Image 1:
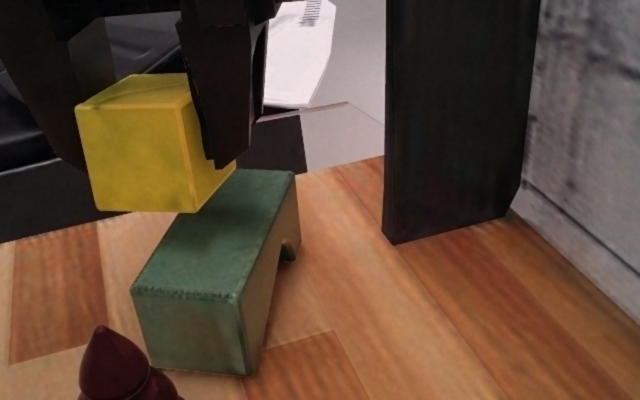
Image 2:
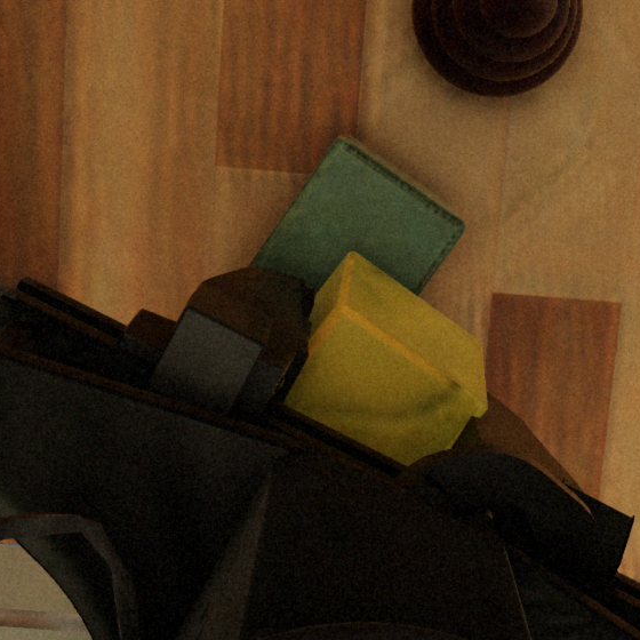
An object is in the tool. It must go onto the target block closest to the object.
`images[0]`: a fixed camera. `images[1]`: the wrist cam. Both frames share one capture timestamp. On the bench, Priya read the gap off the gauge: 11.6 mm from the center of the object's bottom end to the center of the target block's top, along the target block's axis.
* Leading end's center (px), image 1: [170, 189]
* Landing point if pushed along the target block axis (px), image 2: [369, 341]
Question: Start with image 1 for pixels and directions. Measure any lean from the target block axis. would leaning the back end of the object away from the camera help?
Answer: no
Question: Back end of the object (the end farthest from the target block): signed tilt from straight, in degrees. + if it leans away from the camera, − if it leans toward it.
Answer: 8.1°
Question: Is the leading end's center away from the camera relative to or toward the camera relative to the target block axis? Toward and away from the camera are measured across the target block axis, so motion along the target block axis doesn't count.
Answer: Away
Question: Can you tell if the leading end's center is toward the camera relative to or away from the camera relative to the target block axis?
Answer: Away
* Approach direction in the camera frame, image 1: [0.07, 0.84, 0.54]
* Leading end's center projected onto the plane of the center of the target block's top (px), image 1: [177, 224]
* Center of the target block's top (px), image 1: [220, 222]
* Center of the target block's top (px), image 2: [310, 315]
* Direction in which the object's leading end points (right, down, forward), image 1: [0.09, 0.90, 0.42]
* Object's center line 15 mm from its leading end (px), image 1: [159, 138]
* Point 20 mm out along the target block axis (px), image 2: [302, 341]
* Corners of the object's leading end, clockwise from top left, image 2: [351, 247], [483, 342], [385, 459], [255, 371]
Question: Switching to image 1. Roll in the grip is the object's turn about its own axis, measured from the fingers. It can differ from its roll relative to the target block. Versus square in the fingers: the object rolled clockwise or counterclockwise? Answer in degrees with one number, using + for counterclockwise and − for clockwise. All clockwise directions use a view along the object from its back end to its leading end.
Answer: -8.0
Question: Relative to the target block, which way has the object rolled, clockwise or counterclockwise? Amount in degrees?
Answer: Clockwise, 2.0 degrees
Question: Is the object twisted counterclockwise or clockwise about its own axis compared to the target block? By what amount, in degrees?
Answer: Clockwise, 2.0 degrees
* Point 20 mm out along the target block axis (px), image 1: [209, 160]
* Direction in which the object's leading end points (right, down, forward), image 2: [0.00, -0.29, 0.96]
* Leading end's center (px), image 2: [368, 356]
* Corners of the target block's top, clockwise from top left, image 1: [206, 165], [295, 168], [238, 298], [125, 288]
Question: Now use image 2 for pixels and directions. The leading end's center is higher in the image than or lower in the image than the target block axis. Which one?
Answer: Lower
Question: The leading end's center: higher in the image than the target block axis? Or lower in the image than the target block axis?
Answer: Lower
